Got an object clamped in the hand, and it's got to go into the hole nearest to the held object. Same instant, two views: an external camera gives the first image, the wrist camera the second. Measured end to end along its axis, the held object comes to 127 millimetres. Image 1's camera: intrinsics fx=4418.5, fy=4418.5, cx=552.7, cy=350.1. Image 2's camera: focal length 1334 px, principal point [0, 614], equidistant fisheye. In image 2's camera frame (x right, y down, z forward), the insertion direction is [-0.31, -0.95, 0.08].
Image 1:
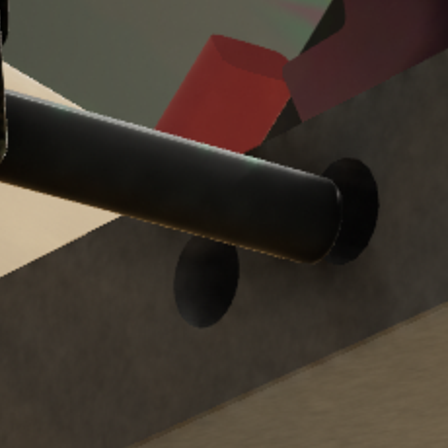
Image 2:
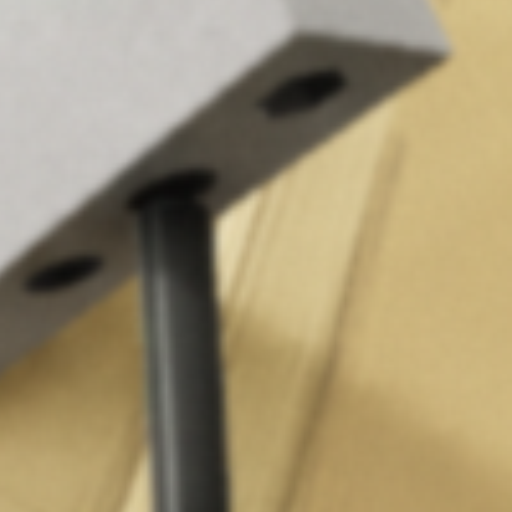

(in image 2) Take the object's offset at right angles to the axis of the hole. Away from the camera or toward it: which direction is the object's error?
Away from the camera.
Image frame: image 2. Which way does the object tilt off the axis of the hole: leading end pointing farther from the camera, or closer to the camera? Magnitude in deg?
1 degree closer
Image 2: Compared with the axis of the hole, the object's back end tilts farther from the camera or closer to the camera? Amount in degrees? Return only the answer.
1 degree farther
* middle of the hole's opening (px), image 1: [343, 211]
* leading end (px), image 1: [328, 224]
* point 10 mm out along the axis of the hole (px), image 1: [280, 198]
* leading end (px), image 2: [173, 205]
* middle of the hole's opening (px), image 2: [171, 192]
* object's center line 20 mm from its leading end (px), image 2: [183, 348]
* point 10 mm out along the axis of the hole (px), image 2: [197, 258]
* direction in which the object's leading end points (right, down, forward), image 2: [-0.04, -1.00, 0.00]
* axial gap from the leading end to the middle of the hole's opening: 1 mm
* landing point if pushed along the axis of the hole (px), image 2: [171, 197]
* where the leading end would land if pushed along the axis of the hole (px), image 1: [335, 226]
